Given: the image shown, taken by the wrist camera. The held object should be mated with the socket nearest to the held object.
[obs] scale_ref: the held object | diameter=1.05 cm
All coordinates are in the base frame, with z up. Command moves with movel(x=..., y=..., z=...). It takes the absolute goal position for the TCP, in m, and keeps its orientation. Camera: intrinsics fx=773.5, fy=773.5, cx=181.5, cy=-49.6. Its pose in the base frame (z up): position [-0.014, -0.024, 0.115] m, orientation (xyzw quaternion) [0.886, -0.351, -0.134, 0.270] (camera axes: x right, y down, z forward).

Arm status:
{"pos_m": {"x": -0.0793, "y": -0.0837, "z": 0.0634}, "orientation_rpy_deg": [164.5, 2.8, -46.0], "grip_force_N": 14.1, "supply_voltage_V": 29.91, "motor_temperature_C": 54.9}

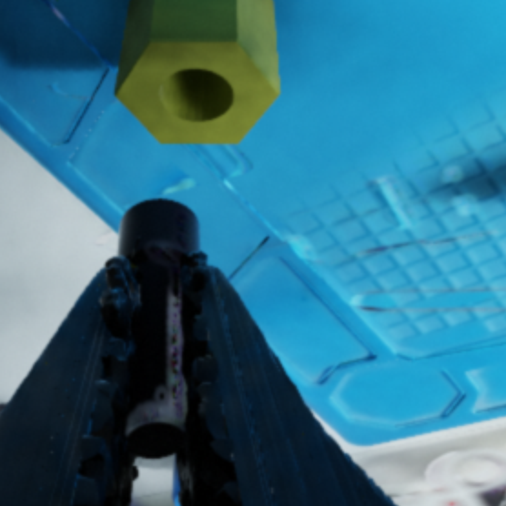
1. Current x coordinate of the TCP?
-0.0793
